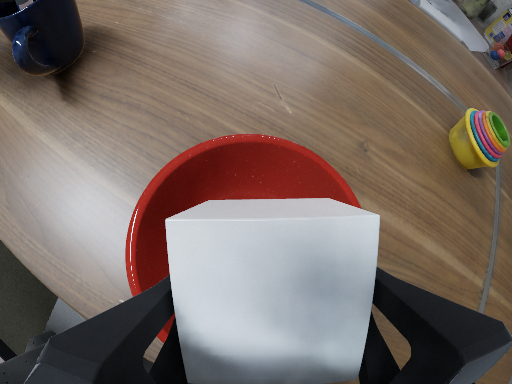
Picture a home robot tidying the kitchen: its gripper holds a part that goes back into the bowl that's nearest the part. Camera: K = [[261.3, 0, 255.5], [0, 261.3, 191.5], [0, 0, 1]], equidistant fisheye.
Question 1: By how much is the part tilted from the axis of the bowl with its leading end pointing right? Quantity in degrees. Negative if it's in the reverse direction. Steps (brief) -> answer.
Leading end at [269, 257]
50 mm back along its center line: [272, 297]
If it were straight, that would be at [300, 257]
The difference has a component of 25.3 px left
At about 2.59 px/mm, that's 25.3 / 2.59 = 9.8 mm
Its rear end leans asin(9.8 / 50) = 11° that way, so its leading end points right
So: +11

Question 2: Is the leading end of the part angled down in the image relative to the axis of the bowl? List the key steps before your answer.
Leading end at [269, 257]
50 mm back along its center line: [272, 297]
If it were straight, that would be at [300, 257]
The difference has a component of 40.6 px down in the image
At about 2.65 px/mm, that's 40.6 / 2.65 = 15.3 mm
Its rear end leans asin(15.3 / 50) = 18° that way, so its leading end points up in the image
So: no

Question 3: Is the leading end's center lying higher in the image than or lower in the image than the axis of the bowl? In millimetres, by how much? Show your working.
Leading end at [269, 257], bowl at [258, 255]
Gap along the axis ≈ 18.7 mm
Pushed straight in, it lands at [262, 257]
Its miss has a component of 2.0 px down in the image
Scale that way ≈ 1.59 px/mm
Offset = 2.0 / 1.59 = 1.3 mm
So: lower, 1.3 mm

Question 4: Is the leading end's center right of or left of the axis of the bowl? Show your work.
Leading end at [269, 257], bowl at [258, 255]
Gap along the axis ≈ 18.7 mm
Pushed straight in, it lands at [262, 257]
Its miss has a component of 4.7 px right
Scale that way ≈ 1.58 px/mm
Offset = 4.7 / 1.58 = 3.0 mm
So: right
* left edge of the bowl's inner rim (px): [136, 251]
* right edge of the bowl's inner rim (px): [363, 252]
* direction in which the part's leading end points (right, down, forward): [0.03, -0.06, 1.00]
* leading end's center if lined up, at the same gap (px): [264, 255]
